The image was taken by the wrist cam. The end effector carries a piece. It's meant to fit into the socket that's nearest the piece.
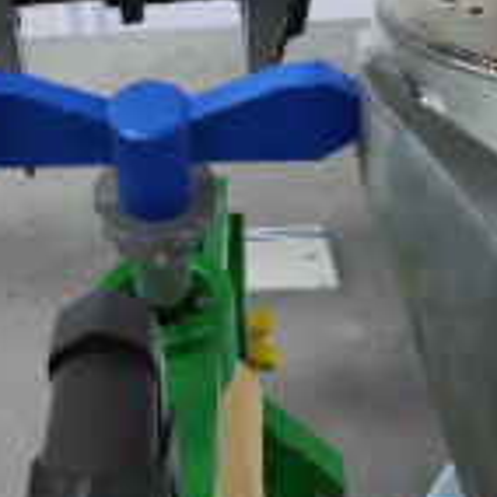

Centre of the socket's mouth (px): [164, 290]
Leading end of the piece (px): [163, 286]
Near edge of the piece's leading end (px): [165, 311]
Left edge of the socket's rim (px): [117, 294]
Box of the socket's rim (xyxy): [117, 260, 210, 323]
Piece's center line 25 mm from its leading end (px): [157, 209]
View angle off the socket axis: 50°
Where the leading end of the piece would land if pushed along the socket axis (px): [164, 296]
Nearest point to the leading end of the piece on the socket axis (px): [163, 280]
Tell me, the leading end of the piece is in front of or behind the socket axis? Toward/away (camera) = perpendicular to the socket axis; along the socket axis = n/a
In front
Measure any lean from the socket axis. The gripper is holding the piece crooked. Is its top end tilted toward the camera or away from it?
toward
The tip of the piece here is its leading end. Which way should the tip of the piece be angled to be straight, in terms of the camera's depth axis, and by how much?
Toward the camera, 15°
